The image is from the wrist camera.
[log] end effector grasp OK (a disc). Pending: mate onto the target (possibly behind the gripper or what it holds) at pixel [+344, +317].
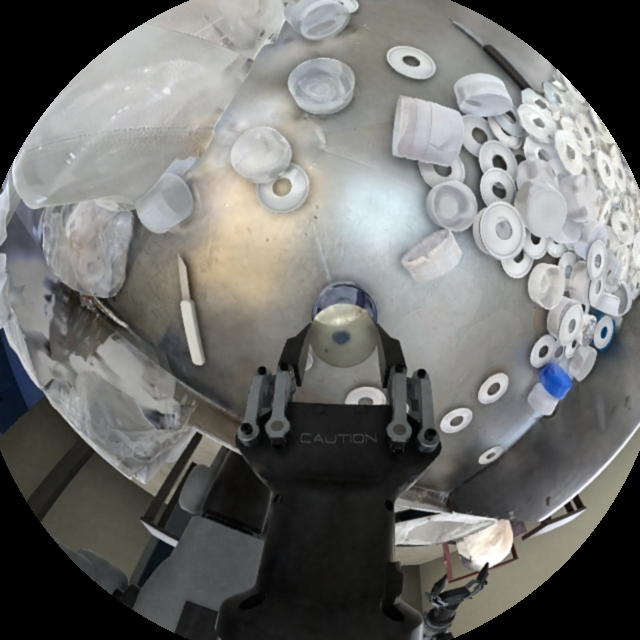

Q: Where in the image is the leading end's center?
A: [343, 336]

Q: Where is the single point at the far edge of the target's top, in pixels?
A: [343, 347]

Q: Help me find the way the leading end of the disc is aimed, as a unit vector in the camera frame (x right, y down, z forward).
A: [0.11, -0.31, 0.95]

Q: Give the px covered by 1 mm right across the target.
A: 1.1

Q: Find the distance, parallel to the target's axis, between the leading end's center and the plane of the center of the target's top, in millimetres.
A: Can't tell exactly from this far: roughly 10 to 33 mm. A closer look would settle it.

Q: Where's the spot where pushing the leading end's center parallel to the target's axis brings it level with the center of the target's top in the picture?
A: [343, 323]

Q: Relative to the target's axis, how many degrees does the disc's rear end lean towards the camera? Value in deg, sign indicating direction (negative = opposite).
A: 4

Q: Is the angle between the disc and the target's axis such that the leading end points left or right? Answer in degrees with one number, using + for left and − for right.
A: 0

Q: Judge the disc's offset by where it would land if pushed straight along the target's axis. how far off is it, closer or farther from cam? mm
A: farther, 6.0 mm

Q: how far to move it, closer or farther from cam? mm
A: closer, 6.0 mm
